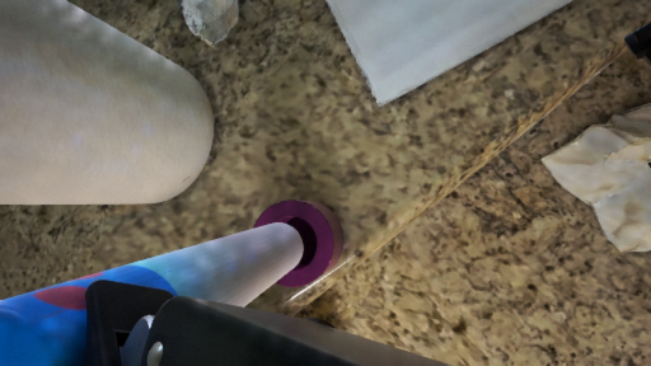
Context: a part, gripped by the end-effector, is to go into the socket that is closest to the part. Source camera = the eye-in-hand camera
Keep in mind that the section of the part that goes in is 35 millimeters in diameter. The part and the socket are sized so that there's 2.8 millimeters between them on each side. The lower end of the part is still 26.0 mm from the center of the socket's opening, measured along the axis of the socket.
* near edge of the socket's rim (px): (316, 236)
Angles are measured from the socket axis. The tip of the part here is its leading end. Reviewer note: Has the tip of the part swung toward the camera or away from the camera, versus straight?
The tip has swung 2° away from the camera.
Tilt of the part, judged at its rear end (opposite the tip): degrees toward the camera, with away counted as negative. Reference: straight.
2°
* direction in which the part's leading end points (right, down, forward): [0.16, 0.00, 0.99]
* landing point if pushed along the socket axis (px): (290, 244)
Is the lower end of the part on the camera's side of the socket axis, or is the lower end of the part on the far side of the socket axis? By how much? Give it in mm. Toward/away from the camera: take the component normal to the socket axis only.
far side, 0.5 mm
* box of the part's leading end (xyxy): [255, 222, 303, 271]
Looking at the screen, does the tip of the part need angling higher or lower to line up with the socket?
Lower
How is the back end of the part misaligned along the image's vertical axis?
Tilted down
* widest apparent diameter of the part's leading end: 50 px
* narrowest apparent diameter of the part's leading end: 48 px
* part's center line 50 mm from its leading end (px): (256, 260)
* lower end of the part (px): (279, 247)
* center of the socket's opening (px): (291, 243)
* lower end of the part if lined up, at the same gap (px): (280, 246)
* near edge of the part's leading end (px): (303, 240)
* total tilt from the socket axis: 5°
